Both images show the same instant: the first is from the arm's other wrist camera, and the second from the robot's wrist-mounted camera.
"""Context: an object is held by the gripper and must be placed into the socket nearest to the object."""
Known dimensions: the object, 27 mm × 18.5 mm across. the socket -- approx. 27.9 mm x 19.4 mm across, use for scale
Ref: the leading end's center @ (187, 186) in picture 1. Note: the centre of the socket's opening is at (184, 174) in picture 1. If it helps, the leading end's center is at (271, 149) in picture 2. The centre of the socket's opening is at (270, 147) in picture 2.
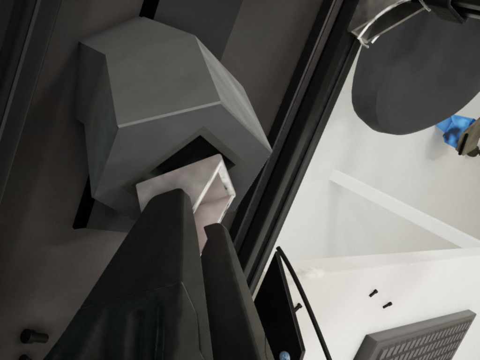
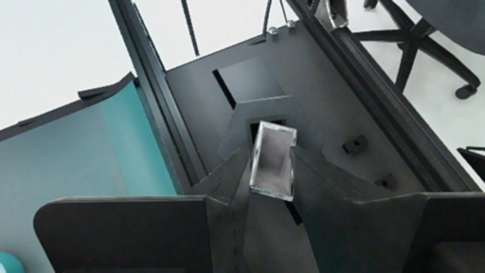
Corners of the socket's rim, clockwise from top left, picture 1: (131, 185), (200, 134), (235, 164), (171, 209)
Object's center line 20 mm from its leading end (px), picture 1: (201, 237)
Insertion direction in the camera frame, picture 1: [-0.27, -0.72, 0.64]
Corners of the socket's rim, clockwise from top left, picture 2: (249, 123), (285, 119), (291, 169), (256, 173)
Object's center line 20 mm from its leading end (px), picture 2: (275, 159)
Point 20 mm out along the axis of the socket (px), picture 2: (274, 156)
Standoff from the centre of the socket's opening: 5.2 mm
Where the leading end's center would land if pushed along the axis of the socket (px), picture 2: (270, 147)
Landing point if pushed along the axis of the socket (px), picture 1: (184, 175)

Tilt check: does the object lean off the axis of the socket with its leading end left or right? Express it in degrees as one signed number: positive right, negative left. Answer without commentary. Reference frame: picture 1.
0

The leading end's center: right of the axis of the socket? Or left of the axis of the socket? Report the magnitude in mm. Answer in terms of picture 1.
Left, 0.2 mm

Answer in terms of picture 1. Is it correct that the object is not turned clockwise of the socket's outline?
No

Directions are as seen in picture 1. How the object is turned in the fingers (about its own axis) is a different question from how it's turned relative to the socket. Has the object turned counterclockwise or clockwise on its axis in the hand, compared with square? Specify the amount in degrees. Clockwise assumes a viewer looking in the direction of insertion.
Clockwise, 15°
